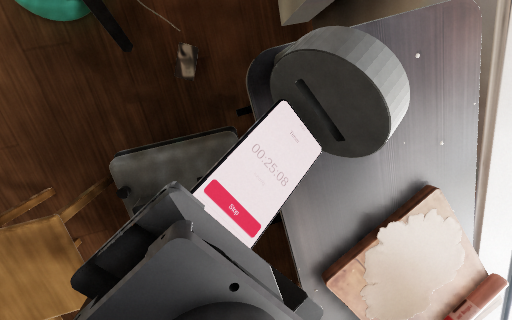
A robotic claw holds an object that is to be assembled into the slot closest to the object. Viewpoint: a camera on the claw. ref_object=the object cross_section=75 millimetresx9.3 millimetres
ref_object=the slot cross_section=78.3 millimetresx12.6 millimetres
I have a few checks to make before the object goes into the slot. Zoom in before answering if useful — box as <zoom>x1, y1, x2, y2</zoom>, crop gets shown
<zoom>140, 30, 390, 280</zoom>
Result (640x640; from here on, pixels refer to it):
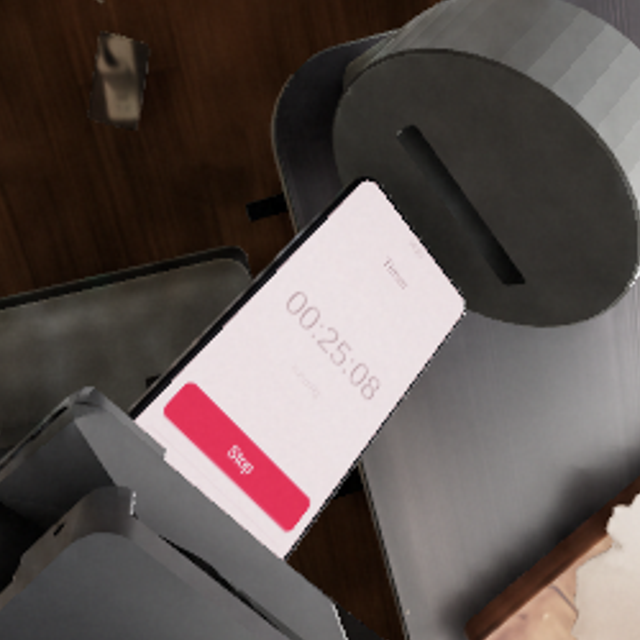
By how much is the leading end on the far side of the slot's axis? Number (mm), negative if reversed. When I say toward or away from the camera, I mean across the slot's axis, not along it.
+21.0
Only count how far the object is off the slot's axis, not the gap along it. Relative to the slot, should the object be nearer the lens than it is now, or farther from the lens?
Nearer
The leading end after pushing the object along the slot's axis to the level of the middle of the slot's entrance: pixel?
(430, 225)
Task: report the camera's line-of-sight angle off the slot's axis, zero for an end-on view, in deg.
53
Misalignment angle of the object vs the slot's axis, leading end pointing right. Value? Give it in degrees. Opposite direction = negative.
-1
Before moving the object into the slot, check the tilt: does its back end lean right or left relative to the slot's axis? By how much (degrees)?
1° right
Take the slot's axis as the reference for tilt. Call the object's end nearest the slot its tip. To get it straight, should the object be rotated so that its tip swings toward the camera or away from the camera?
Toward the camera
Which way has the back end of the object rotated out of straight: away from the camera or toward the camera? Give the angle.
Toward the camera, 5°
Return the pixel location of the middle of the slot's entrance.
(462, 210)
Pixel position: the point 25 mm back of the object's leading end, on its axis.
(383, 280)
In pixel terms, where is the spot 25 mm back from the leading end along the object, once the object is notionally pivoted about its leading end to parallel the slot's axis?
(381, 281)
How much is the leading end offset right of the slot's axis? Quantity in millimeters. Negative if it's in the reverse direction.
-6.0
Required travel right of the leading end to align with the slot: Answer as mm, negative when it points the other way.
+6.0
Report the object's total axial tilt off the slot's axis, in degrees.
5
